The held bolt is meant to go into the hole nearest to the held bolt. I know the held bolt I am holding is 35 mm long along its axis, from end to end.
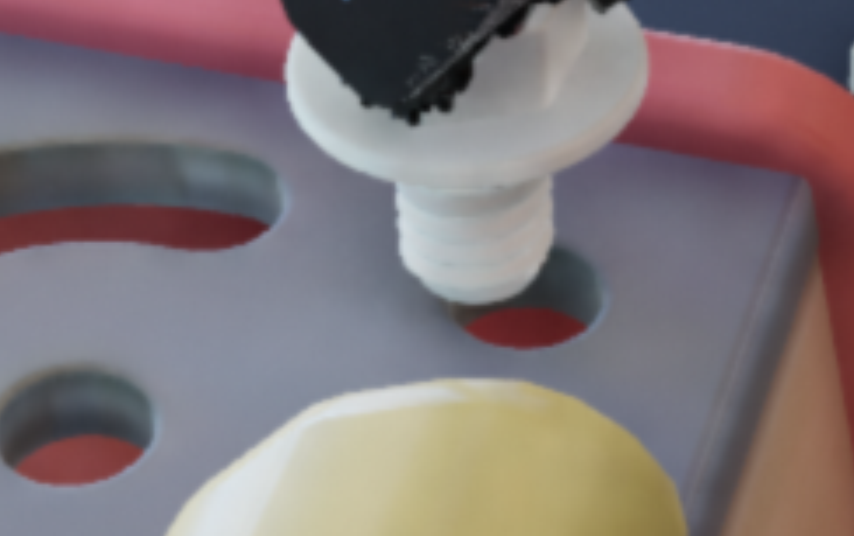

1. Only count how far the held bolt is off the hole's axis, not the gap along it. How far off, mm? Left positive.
4.5 mm
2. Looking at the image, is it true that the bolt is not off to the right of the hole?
Yes
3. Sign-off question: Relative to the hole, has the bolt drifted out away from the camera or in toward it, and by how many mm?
Out away from the camera, 1.0 mm
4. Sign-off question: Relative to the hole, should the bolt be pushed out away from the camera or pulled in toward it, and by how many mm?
In toward the camera, 1.0 mm
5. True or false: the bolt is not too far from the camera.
False
